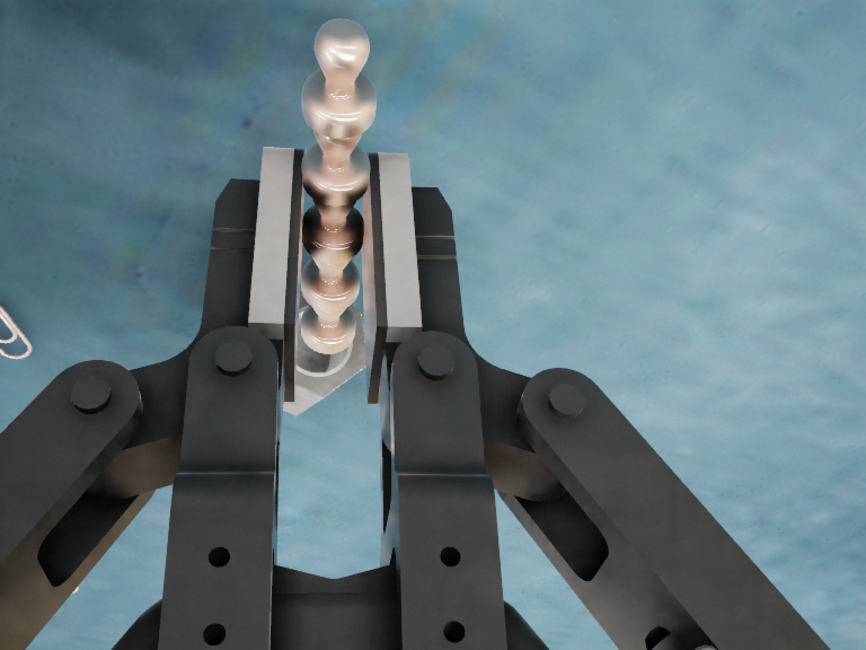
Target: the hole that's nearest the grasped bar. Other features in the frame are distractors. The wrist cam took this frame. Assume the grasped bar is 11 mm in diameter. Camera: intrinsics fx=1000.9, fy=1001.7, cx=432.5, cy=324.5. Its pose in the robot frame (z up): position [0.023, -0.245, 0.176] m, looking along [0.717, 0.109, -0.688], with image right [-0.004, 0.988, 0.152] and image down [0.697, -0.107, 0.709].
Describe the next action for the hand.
Swing the grasped bar's back end 12° right and 18° down in the image, pivoting on its leading end. Then push it straight in.
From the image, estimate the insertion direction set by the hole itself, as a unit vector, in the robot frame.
[0.81, -0.25, -0.53]
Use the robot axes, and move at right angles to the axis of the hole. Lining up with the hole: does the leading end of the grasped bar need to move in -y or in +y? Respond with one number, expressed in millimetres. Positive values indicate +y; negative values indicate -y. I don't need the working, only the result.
-1
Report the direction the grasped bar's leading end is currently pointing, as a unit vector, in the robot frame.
[0.97, -0.08, -0.23]
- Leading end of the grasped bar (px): (328, 332)
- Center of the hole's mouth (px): (317, 340)
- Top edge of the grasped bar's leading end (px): (328, 309)
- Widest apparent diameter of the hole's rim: 65 px
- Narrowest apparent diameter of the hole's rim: 62 px
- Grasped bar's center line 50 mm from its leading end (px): (335, 173)
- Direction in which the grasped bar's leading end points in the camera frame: [-0.11, 0.52, 0.85]
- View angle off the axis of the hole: 18°
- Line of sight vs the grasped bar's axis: 31°
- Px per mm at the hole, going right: 4.7
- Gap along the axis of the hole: 6 mm
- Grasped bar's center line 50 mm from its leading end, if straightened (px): (401, 264)
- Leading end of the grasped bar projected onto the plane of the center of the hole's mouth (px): (321, 337)
